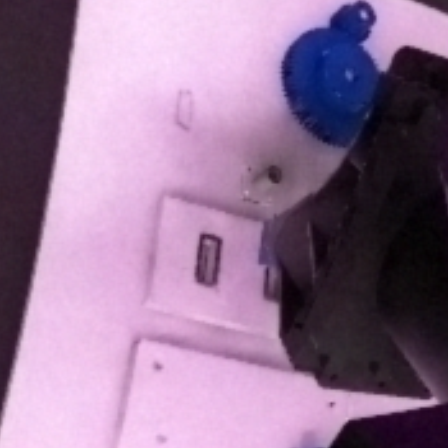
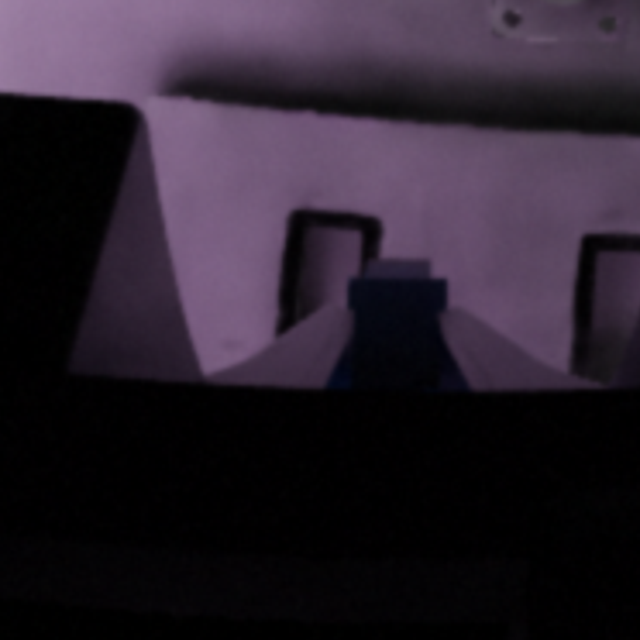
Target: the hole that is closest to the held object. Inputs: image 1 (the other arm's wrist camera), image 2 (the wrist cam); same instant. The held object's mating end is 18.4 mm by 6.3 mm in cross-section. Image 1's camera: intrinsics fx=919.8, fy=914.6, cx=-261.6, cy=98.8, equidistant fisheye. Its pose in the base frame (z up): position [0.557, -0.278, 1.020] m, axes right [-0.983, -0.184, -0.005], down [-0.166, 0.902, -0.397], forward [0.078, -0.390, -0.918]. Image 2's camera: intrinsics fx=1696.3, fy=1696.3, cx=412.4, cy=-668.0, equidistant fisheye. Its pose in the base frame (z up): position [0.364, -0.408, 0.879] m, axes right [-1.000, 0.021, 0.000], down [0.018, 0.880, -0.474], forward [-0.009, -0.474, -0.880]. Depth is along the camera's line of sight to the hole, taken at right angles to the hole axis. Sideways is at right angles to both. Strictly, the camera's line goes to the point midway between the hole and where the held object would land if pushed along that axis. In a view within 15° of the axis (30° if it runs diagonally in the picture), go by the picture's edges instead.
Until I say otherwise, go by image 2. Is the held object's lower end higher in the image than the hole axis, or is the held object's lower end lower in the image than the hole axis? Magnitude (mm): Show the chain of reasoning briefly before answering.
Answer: Leading end at (398, 342), hole at (325, 303)
Gap along the axis ≈ 36.2 mm
Pushed straight in, it lands at (401, 313)
Its miss has a component of 9.5 px down in the image
Scale that way ≈ 7.84 px/mm
Offset = 9.5 / 7.84 = 1.2 mm
So: 1.2 mm lower
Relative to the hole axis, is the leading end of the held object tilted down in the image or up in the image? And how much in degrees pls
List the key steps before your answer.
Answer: Leading end at (398, 342)
10 mm back along its center line: (397, 375)
If it were straight, that would be at (397, 352)
The difference has a component of 22.6 px down in the image
At about 9.92 px/mm, that's 22.6 / 9.92 = 2.3 mm
Its back end leans asin(2.3 / 10) = 13° that way, so its leading end points up in the image
So: 13° up
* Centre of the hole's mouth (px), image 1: (208, 260)
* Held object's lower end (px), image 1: (267, 243)
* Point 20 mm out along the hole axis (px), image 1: (229, 248)
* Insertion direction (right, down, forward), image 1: [0.01, 0.40, 0.92]
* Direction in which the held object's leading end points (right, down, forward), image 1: [0.06, 0.18, 0.98]
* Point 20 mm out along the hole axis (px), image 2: (316, 317)
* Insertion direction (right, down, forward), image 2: [0.00, 0.47, 0.88]
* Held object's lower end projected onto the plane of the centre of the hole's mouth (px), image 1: (225, 265)
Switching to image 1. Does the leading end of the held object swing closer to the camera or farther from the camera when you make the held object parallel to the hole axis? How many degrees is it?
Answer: Can't tell exactly from this view: somewhere between 13° closer and 15° farther. I'd look again from closer, or from another side.
